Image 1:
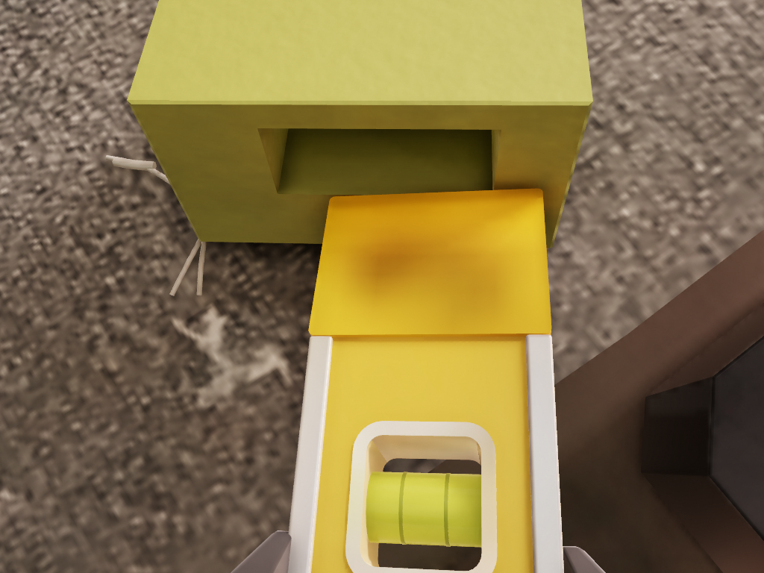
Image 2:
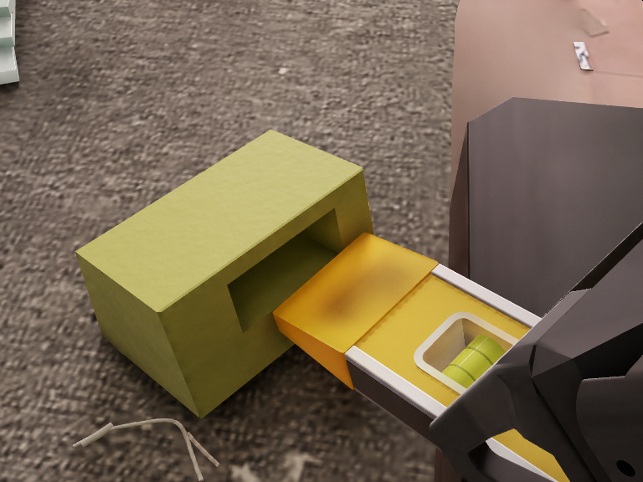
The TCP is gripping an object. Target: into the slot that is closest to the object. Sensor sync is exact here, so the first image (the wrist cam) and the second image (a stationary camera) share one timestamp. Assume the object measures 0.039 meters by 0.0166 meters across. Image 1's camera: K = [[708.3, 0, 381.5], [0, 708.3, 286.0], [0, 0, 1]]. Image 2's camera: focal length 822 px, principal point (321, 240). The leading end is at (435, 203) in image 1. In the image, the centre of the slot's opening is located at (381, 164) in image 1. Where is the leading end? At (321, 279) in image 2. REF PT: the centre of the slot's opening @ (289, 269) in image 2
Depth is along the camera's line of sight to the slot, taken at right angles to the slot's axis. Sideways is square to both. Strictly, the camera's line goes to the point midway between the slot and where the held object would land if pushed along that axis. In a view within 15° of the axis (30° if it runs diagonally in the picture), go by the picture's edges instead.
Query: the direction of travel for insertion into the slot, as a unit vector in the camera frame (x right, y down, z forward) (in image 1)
[0.06, -0.87, 0.49]
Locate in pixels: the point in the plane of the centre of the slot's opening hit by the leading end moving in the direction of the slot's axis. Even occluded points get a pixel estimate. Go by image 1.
(435, 201)
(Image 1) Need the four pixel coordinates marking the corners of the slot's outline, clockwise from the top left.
(257, 128), (501, 129), (492, 196), (277, 194)
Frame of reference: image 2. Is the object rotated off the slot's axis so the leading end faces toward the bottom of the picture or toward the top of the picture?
up
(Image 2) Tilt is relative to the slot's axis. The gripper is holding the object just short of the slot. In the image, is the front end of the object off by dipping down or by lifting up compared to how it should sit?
up
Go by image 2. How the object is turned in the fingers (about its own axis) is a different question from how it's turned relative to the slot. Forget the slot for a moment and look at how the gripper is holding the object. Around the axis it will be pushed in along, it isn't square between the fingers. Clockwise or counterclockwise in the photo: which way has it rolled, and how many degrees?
counterclockwise, 6 degrees
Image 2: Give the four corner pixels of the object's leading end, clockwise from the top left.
(271, 311), (363, 230), (368, 249), (277, 329)
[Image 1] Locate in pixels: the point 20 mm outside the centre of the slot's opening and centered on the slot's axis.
(373, 260)
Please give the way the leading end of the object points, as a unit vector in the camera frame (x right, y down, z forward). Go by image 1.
[0.06, -0.90, 0.44]
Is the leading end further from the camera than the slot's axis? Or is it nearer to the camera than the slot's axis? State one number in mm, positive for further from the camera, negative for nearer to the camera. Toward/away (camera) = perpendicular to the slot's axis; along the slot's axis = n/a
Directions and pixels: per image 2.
14
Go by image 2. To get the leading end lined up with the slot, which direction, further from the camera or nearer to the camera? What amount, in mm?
nearer, 14 mm
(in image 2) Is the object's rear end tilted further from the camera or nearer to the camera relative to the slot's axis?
further
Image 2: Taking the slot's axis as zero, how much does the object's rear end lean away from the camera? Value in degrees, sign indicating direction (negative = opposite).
3
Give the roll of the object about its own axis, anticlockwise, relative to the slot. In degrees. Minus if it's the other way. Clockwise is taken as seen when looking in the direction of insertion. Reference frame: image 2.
5
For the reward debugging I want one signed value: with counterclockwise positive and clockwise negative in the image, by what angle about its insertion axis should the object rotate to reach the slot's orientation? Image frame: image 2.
-5°
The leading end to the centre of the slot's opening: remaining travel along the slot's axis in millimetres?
1 mm
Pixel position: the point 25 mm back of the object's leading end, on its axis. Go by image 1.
(432, 325)
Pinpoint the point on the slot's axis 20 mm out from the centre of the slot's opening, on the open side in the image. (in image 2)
(338, 297)
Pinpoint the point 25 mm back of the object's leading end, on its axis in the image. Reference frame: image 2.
(383, 317)
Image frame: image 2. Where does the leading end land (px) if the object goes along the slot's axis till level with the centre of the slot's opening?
(320, 278)
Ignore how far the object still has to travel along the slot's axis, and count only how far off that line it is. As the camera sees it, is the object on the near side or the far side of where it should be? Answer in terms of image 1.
the far side
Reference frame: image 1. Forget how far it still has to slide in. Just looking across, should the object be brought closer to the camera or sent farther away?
closer
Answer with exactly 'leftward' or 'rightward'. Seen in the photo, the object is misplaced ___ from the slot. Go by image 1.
rightward
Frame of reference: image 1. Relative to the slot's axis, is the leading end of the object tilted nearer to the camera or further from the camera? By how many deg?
nearer, 3 deg
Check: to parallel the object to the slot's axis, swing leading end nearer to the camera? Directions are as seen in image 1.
no
